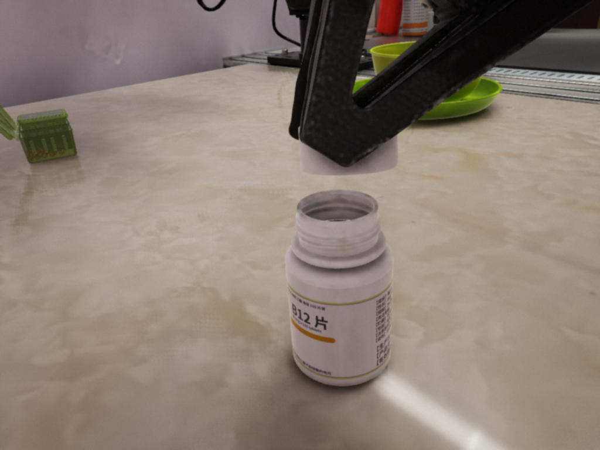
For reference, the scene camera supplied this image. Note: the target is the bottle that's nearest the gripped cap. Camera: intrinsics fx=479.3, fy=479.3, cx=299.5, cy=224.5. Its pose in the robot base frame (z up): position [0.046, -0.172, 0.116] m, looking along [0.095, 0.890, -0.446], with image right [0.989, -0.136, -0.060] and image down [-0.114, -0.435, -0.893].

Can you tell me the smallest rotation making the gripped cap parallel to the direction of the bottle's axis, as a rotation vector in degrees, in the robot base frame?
[11, -1, 0]
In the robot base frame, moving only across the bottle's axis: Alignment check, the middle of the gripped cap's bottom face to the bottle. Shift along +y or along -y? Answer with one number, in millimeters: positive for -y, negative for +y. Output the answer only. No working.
3.2
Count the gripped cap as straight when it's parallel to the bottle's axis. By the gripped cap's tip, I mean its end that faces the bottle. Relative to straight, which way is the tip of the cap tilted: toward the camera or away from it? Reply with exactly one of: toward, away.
toward
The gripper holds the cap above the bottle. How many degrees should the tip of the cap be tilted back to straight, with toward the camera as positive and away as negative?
-11°
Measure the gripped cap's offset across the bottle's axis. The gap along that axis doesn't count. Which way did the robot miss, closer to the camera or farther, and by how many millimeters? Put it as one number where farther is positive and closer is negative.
+4.0 mm
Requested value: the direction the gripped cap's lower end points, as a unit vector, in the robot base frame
[-0.02, -0.19, -0.98]
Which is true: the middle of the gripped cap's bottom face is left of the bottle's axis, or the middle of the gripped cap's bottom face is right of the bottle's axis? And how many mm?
right, 3.7 mm
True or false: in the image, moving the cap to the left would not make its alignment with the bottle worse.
True
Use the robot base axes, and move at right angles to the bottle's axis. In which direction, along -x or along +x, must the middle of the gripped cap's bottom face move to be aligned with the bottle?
-x
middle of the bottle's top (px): [337, 204]
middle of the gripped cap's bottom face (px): [348, 166]
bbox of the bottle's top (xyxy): [297, 189, 377, 222]
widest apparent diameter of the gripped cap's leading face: 98 px
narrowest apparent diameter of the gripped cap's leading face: 15 px
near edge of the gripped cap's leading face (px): [349, 175]
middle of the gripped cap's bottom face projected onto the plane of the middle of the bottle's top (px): [349, 199]
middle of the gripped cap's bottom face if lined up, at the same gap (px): [336, 172]
